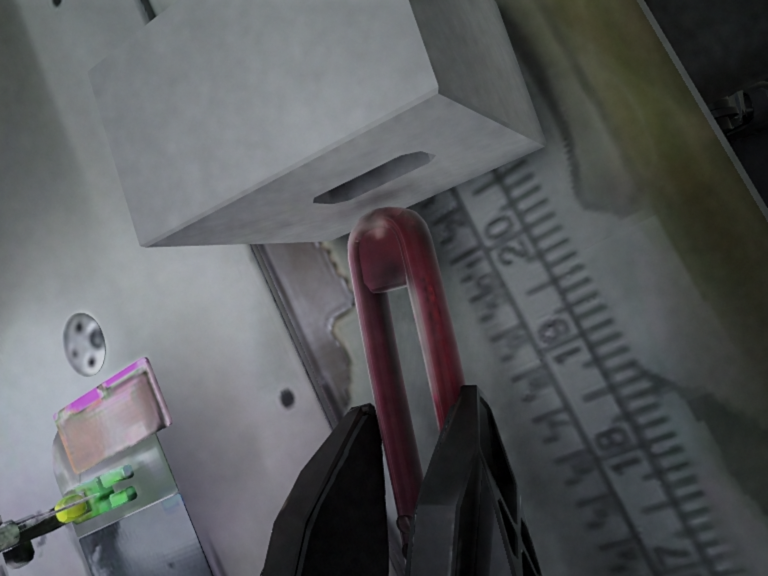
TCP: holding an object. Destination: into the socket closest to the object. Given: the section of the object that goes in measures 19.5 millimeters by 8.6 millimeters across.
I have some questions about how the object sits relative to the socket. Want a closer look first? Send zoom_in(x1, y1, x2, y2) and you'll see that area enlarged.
zoom_in(240, 106, 710, 576)
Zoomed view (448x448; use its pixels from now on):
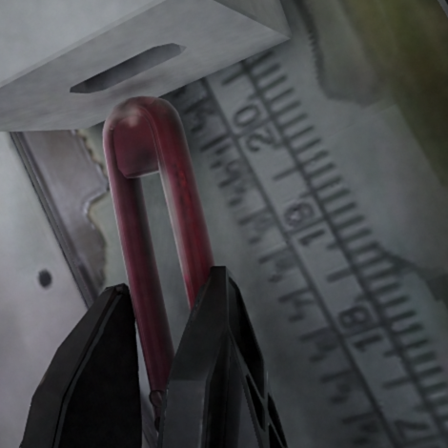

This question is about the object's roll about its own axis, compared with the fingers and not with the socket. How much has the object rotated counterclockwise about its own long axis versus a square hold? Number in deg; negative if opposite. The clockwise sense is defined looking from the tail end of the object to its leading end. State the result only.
+6

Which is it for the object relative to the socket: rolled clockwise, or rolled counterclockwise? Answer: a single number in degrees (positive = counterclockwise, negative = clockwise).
+8

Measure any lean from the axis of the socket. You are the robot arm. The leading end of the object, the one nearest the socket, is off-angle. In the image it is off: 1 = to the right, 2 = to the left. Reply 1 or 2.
1

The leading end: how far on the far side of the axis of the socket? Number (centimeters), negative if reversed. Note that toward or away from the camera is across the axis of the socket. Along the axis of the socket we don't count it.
+1.6

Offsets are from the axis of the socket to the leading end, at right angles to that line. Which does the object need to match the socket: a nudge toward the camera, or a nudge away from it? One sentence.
It needs a nudge toward the camera.

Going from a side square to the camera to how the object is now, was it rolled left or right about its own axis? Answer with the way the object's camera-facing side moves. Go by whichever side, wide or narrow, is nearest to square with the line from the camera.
left
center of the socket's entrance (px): (126, 70)
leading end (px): (134, 98)
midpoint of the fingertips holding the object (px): (174, 276)
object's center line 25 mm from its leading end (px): (157, 211)
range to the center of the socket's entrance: 11.2 cm
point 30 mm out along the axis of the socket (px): (177, 220)
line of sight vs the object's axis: 79°
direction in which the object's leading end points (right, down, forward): [-0.19, -0.98, 0.07]
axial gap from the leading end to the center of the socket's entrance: 0.2 cm
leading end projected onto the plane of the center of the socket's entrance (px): (131, 88)
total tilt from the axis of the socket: 7°
